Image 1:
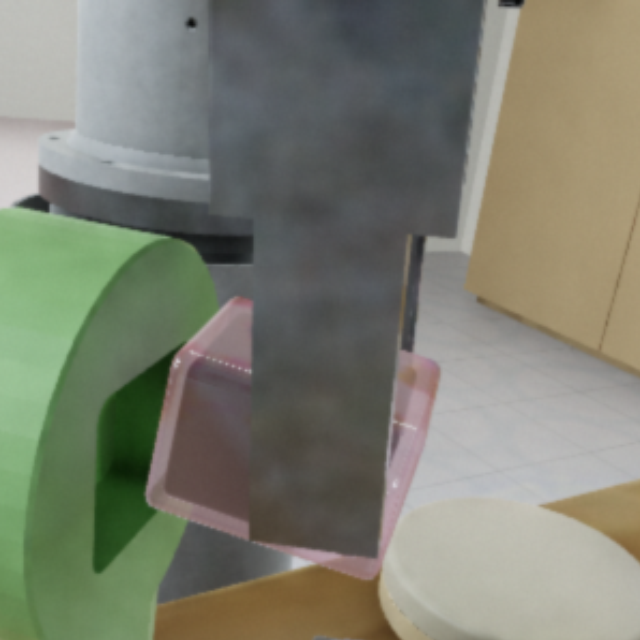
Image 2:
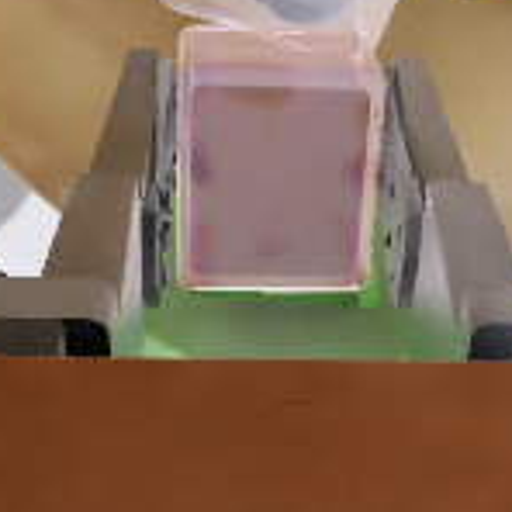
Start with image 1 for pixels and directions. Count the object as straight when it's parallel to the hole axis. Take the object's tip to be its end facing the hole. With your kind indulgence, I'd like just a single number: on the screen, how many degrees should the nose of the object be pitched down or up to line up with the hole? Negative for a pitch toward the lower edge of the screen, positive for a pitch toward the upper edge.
-5°
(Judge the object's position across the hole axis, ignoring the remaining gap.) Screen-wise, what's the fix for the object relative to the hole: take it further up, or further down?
Take it further down on the screen.
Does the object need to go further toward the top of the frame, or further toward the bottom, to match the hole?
Further toward the bottom
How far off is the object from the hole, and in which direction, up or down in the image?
9.5 mm up
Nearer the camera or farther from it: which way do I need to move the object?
Farther from it.
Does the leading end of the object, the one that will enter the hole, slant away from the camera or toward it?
toward
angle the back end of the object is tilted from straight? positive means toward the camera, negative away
-7°
